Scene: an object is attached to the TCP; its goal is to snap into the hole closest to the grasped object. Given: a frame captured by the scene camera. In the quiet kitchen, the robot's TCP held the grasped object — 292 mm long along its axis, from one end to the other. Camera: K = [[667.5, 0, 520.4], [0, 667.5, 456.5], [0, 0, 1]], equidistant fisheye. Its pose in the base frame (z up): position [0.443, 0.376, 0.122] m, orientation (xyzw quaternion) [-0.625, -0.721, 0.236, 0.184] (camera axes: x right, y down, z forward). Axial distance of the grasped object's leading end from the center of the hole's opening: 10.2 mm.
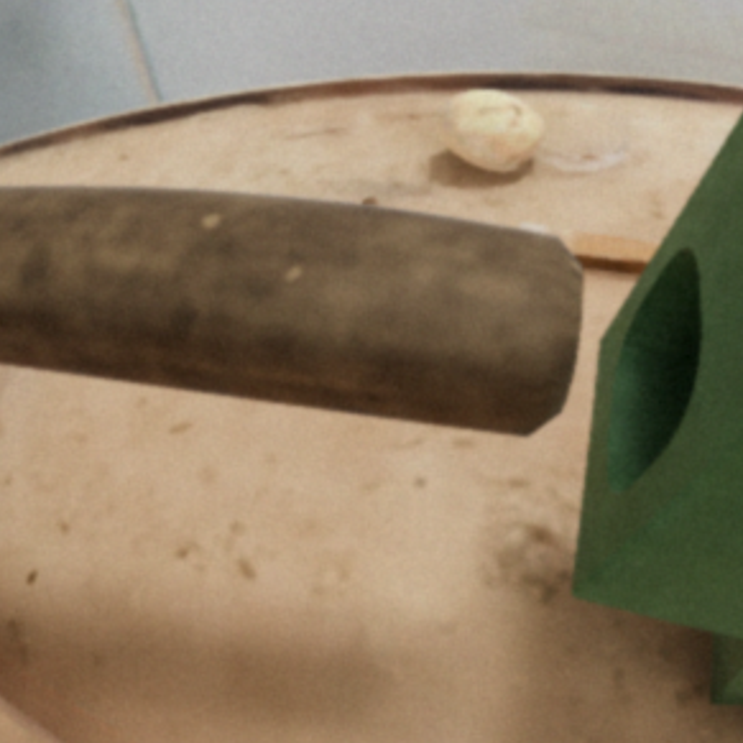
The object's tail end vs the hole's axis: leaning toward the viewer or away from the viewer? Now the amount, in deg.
4° away
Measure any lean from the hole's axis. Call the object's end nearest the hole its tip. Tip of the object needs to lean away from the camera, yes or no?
Yes
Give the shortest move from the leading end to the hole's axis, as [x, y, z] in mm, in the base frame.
[0.1, 0.1, 0.4]
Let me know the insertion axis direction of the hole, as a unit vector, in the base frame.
[0.00, 0.94, -0.34]
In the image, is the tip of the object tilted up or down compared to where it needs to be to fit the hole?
up
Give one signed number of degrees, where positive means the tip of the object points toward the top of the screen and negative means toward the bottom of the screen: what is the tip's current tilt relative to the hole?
10
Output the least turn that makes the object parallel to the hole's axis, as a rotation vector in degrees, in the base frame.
[-10, -1, -4]
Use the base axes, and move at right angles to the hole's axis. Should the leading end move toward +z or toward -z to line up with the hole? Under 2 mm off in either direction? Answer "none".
none
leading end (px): [570, 338]
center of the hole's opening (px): [650, 365]
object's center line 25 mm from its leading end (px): [359, 305]
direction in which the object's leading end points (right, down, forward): [0.99, 0.15, 0.07]
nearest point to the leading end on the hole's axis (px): [571, 336]
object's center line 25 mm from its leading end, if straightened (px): [364, 269]
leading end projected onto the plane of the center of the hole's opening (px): [649, 366]
